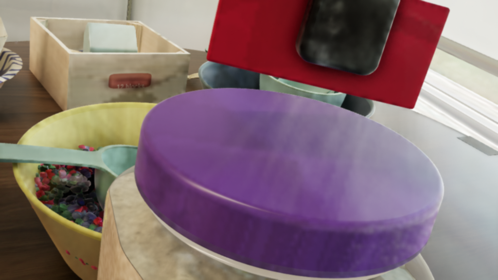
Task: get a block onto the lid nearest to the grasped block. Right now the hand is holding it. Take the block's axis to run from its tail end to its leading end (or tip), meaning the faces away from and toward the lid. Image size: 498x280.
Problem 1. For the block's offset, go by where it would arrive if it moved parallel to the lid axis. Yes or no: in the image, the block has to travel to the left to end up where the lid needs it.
No
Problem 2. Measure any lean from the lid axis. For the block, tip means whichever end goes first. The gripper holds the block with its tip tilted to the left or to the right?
The tip is tilted to the left.
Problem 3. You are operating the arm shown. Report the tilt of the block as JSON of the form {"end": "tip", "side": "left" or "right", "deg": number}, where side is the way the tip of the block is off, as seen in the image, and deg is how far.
{"end": "tip", "side": "left", "deg": 3}
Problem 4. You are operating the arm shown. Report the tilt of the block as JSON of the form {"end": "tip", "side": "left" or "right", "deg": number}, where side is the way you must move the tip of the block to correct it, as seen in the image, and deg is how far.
{"end": "tip", "side": "right", "deg": 3}
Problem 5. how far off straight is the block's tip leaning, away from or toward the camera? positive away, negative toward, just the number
-5°
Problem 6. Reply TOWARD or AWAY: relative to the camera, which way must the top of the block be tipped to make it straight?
TOWARD
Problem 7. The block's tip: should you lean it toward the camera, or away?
away
